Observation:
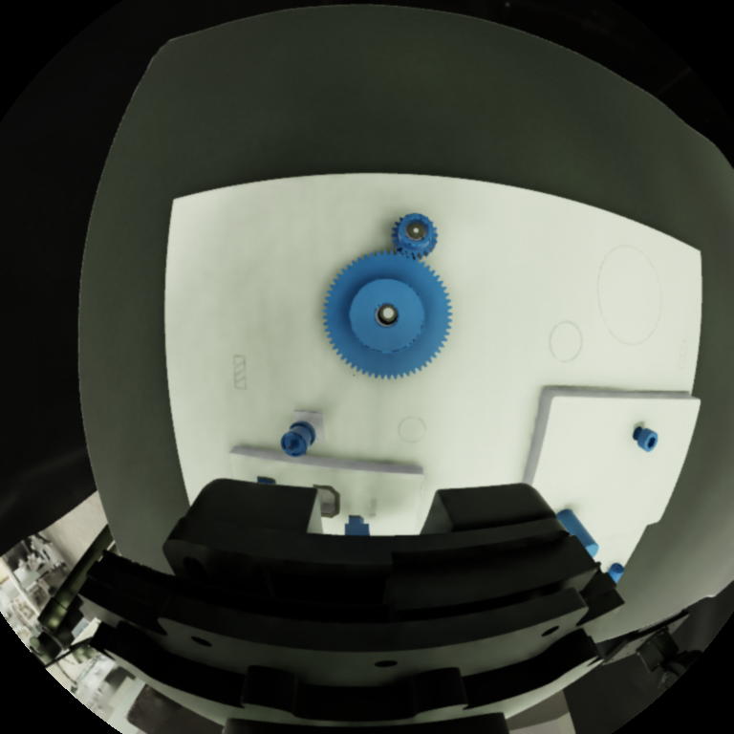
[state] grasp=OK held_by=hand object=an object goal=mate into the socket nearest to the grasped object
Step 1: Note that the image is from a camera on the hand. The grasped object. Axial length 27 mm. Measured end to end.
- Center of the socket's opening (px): (326, 502)
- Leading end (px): (356, 526)
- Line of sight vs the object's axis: 39°
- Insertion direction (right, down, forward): [0.10, -0.18, 0.98]
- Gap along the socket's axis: 13.0 mm
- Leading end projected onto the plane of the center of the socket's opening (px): (358, 513)
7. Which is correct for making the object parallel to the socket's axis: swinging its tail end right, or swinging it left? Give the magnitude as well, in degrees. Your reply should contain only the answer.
7° left
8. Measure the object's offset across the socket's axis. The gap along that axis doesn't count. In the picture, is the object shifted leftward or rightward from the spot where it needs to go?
It's shifted rightward.
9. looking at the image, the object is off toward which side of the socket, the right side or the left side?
the right side
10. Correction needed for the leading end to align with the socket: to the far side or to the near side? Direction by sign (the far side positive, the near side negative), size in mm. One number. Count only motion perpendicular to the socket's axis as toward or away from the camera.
-1.3
